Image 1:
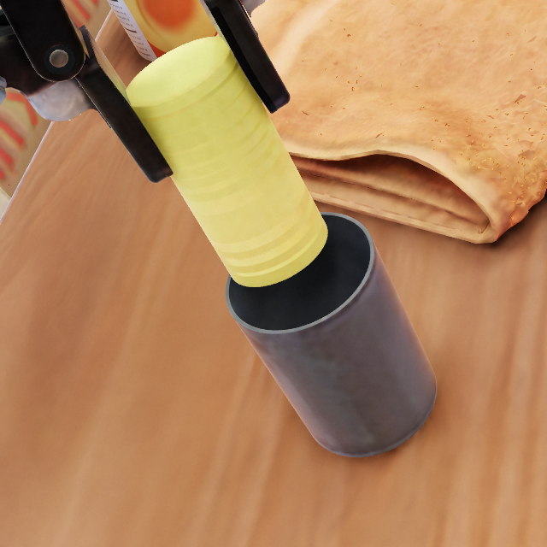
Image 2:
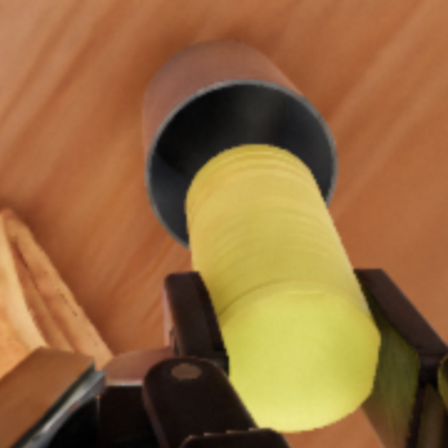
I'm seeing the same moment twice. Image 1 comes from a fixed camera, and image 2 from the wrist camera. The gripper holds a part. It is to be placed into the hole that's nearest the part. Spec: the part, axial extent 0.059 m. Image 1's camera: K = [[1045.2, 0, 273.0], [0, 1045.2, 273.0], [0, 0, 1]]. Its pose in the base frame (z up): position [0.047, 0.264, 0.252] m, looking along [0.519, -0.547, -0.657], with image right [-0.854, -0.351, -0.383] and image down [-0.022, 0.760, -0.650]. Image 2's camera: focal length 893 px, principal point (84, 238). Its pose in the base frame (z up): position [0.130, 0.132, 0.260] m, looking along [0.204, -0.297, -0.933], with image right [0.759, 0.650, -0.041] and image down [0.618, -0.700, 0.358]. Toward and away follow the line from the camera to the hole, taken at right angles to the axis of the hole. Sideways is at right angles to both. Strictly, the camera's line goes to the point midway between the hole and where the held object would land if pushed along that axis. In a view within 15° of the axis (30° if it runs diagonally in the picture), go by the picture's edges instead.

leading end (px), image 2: (251, 204)
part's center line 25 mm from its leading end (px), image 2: (266, 261)
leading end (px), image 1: (278, 250)
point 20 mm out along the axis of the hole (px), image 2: (252, 202)
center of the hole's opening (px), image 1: (298, 270)

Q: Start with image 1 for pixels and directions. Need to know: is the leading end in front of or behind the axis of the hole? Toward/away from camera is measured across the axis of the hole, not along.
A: behind
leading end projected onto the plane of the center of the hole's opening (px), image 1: (285, 262)

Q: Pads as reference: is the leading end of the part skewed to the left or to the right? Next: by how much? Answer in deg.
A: 2 degrees left

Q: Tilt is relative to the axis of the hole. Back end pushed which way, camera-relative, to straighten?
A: Toward the camera.

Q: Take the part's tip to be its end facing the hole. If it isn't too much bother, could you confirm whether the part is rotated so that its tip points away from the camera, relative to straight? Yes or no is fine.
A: No
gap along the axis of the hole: 5 mm
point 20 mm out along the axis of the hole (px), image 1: (269, 220)
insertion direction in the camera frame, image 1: [0.38, 0.65, 0.66]
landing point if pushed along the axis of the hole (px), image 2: (248, 197)
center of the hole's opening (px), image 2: (240, 174)
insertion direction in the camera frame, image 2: [0.04, -0.36, 0.93]

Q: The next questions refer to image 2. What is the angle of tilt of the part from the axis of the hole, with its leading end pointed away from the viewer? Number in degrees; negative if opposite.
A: -8

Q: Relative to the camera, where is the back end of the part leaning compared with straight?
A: Away from the camera
